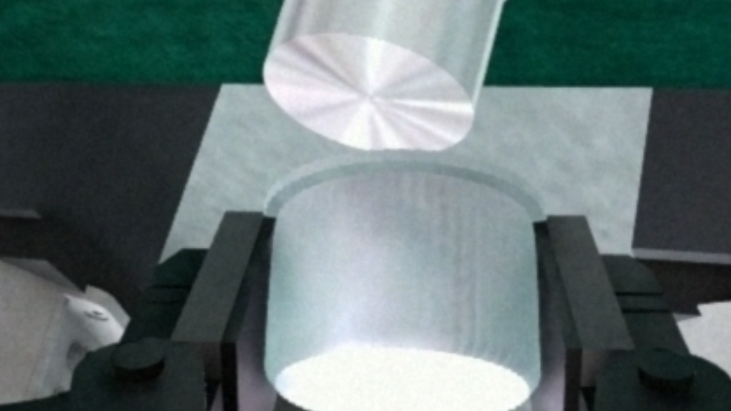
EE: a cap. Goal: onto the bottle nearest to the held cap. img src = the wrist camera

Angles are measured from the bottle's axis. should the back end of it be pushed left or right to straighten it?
left
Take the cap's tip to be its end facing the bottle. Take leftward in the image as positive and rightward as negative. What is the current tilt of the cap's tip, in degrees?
12°
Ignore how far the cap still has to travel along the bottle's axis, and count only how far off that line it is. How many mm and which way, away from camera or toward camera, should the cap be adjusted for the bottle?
10.4 mm toward the camera.
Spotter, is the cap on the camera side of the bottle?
No
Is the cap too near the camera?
No
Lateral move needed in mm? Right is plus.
-7.9 mm
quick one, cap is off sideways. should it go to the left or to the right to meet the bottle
to the left
